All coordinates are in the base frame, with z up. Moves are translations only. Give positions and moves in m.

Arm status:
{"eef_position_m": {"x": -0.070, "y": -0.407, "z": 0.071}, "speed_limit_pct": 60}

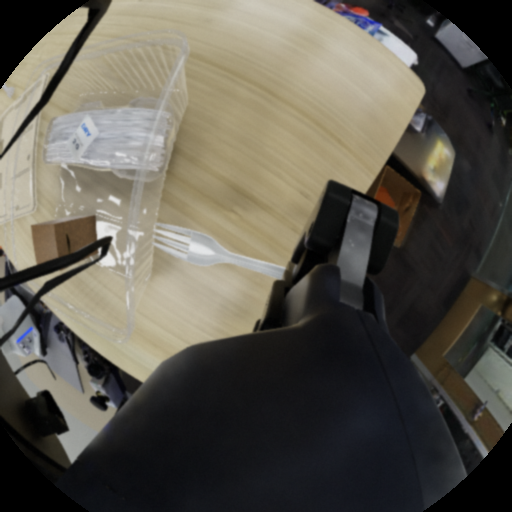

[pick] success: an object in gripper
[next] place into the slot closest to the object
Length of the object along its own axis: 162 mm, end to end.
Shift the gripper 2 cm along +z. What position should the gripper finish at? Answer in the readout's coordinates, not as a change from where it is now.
{"x": -0.070, "y": -0.407, "z": 0.091}
